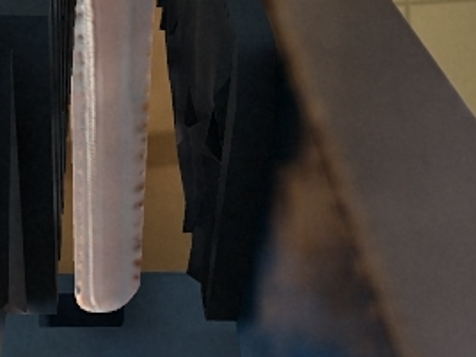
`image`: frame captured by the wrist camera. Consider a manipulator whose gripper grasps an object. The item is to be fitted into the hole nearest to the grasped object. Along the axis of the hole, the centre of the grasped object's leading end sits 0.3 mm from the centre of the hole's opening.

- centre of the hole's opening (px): (81, 309)
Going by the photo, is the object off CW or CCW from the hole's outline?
It's off 14.2° CCW.
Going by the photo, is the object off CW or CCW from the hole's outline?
It's off 14.2° CCW.
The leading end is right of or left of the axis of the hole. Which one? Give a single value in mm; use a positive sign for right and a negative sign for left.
3.6
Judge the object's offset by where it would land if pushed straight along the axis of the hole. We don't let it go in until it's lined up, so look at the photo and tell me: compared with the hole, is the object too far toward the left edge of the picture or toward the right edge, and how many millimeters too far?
Toward the right edge, 3.6 mm
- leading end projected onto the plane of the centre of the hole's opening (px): (105, 308)
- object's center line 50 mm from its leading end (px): (109, 49)
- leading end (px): (104, 307)
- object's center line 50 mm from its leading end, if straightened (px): (57, 52)
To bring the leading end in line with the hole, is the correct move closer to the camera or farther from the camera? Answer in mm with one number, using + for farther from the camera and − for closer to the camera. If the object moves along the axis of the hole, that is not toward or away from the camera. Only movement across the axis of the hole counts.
0.8
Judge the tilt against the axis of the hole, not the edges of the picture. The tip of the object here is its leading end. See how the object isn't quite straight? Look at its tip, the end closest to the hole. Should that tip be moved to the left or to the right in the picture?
Right
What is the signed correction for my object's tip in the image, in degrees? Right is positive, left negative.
7.2°
